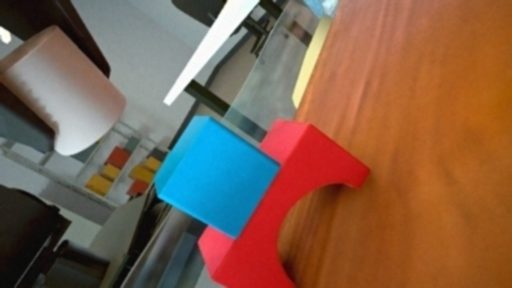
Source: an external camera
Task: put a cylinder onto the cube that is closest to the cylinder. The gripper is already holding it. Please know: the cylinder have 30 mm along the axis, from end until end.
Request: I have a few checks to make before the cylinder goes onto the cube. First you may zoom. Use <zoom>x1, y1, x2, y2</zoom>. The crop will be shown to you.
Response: <zoom>0, 0, 280, 280</zoom>
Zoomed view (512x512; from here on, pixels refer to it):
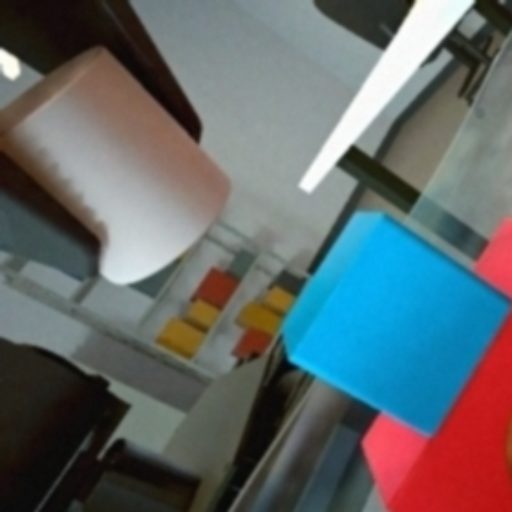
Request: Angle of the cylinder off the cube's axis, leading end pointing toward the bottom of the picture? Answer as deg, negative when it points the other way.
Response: 12
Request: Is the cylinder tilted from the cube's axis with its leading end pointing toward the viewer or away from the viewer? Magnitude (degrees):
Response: away, 24°
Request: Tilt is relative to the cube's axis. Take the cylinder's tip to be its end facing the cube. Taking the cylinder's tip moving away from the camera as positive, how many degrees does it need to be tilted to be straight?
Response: -24°
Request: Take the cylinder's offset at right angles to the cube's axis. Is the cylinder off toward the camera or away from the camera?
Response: away from the camera
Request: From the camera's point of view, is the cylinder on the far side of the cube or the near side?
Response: The far side
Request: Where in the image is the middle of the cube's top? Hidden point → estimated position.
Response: (326, 275)
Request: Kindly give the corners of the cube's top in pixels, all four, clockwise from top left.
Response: (356, 210), (385, 211), (287, 362), (279, 327)
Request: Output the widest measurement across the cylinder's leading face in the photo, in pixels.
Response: 157 px
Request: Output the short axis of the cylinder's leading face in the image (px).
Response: 53 px
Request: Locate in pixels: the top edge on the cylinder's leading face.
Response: (226, 175)
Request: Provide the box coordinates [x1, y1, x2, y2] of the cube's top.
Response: [279, 210, 385, 362]
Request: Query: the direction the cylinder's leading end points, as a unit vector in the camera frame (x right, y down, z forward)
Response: [0.45, 0.64, 0.63]
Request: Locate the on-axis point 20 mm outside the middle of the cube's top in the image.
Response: (228, 215)
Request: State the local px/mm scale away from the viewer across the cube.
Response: 0.9
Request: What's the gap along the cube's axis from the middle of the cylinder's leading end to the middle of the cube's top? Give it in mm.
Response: 27.5 mm
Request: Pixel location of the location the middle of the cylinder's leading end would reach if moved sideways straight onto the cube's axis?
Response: (187, 190)
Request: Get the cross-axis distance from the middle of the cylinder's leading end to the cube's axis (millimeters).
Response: 16.3 mm
